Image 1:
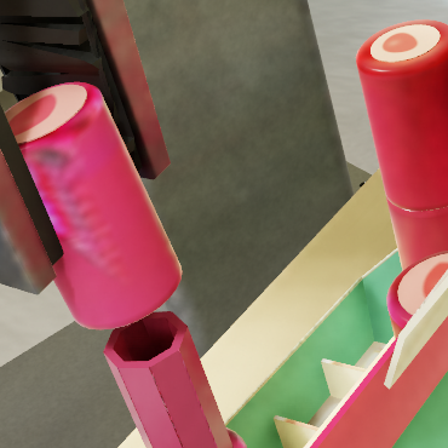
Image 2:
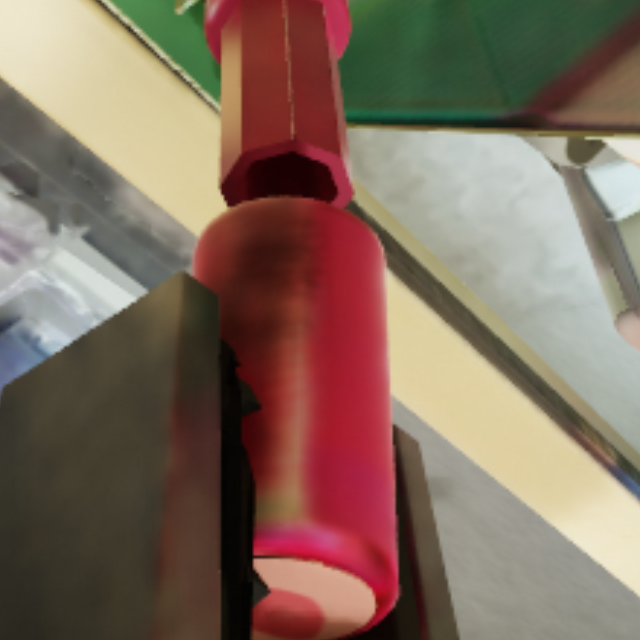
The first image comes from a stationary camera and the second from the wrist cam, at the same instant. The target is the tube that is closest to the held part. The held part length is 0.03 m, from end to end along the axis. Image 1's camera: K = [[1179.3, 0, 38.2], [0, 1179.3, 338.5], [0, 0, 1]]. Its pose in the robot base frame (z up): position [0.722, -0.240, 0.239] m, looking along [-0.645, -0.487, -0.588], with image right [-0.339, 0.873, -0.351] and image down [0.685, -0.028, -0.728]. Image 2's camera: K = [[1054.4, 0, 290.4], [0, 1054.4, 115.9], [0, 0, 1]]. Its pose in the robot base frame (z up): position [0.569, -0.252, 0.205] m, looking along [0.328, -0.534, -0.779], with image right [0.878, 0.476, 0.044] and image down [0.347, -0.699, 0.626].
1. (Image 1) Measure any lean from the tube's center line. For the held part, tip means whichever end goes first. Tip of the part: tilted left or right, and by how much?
Right by 4°

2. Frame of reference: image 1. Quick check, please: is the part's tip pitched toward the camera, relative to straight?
Yes

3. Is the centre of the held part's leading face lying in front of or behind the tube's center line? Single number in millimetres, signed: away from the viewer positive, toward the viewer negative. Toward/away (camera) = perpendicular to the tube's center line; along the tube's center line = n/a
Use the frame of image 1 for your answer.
0
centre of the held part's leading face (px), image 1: [127, 292]
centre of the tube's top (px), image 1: [144, 339]
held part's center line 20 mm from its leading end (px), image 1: [70, 178]
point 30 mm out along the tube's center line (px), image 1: [77, 174]
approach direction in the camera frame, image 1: [0.35, 0.73, 0.59]
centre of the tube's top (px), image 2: [287, 191]
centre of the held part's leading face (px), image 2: [289, 258]
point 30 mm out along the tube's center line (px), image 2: [304, 469]
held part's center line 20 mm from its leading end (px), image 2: [280, 465]
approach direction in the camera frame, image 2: [-0.04, -0.63, 0.78]
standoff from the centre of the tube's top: 9 mm
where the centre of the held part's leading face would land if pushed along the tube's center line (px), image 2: [285, 190]
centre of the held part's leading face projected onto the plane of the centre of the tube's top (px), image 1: [145, 338]

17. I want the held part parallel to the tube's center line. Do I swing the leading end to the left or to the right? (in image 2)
left

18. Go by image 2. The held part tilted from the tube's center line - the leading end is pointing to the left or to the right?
right
